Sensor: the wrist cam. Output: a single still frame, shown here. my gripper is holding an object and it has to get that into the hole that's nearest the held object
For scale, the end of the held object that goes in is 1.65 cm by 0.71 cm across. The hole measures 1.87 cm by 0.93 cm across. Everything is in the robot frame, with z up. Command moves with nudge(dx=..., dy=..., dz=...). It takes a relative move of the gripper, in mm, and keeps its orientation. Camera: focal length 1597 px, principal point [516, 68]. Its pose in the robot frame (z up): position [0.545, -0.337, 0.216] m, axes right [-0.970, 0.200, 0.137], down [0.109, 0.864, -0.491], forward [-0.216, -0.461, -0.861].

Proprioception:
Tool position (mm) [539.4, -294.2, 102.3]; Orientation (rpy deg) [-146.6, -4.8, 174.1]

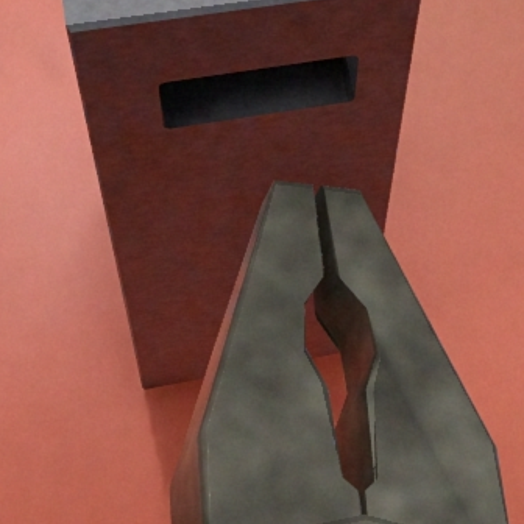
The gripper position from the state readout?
[539.4, -294.2, 102.3]
